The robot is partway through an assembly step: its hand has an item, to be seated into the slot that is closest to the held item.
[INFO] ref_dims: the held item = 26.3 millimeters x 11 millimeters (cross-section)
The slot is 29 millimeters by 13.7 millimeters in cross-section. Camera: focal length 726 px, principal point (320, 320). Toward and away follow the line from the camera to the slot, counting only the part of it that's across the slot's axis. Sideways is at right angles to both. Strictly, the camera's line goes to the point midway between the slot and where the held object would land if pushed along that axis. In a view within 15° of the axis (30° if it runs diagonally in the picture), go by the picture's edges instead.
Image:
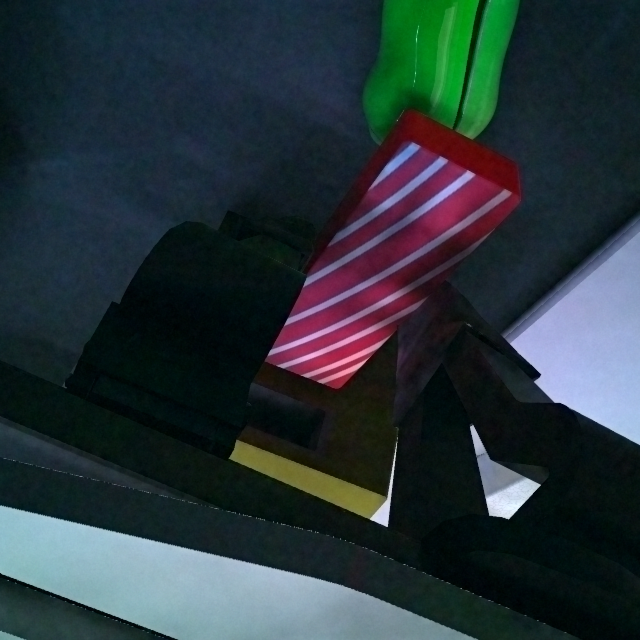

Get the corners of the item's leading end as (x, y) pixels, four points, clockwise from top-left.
(255, 323), (342, 358), (338, 391), (247, 355)
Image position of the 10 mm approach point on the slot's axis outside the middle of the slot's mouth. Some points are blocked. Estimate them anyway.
(281, 391)
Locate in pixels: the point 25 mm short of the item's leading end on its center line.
(340, 304)
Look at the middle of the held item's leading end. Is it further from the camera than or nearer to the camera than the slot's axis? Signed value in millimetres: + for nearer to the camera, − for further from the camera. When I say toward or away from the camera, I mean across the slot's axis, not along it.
-9.8
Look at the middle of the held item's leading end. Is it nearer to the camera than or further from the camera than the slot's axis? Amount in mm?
9.8 mm further
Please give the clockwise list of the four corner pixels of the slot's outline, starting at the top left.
(228, 372), (326, 411), (315, 451), (212, 412)
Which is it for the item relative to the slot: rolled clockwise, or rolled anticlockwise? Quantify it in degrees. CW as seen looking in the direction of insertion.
6.5° anticlockwise
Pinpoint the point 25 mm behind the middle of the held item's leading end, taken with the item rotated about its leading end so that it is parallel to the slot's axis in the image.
(328, 296)
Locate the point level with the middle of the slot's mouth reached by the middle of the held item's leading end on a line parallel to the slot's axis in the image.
(282, 384)
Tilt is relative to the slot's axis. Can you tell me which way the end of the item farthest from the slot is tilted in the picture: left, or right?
Right
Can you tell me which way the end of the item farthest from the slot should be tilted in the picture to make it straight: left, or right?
Left
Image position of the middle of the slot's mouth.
(271, 411)
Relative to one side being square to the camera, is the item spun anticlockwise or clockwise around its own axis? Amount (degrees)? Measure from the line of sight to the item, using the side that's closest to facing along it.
23.3° anticlockwise
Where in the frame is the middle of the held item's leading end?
(296, 357)
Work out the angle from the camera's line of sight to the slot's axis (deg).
36.1
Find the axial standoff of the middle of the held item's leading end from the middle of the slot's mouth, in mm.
13.3
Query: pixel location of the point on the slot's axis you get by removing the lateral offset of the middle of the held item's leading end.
(285, 384)
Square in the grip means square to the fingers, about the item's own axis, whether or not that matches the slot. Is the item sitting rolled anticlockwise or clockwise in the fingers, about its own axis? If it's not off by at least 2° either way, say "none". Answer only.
anticlockwise
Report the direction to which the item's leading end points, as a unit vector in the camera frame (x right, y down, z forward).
[-0.44, 0.54, 0.72]
